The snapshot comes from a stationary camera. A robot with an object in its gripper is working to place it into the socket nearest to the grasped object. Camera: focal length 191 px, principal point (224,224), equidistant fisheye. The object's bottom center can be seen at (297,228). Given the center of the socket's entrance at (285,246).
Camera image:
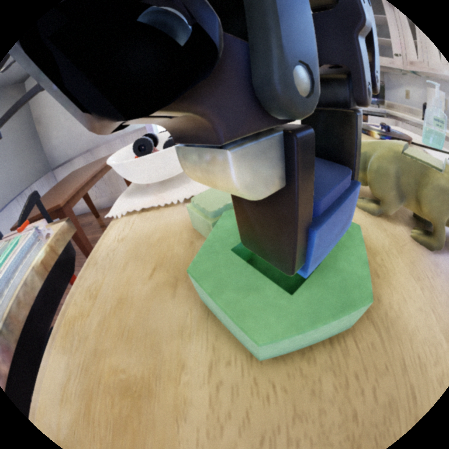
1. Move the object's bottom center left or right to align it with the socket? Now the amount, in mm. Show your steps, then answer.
Bottom at (297,228), socket at (285,246)
Gap along the axis ≈ 10.7 mm
Pushed straight in, it lands at (294,248)
Its miss has a component of 9.7 px right
Scale that way ≈ 2.36 px/mm
Offset = 9.7 / 2.36 = 4.1 mm
=> left, 4.1 mm
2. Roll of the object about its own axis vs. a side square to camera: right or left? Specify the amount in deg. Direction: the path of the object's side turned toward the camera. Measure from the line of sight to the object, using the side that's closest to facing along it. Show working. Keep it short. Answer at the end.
Across its bottom, its midline runs from (266,212) to (332,249)
Square to the camera, that would run from (256,225) to (337,232)
So it's rolled about 33° left
=> left, 33°
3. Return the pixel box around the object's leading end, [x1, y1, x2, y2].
[238, 196, 350, 279]
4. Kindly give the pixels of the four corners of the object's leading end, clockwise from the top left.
(238,231), (289,196), (350,225), (305,279)
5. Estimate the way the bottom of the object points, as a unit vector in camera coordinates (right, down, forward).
[0.18, 0.76, 0.62]
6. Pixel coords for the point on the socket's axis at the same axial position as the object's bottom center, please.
(286,227)
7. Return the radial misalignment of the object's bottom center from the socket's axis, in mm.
4.1 mm
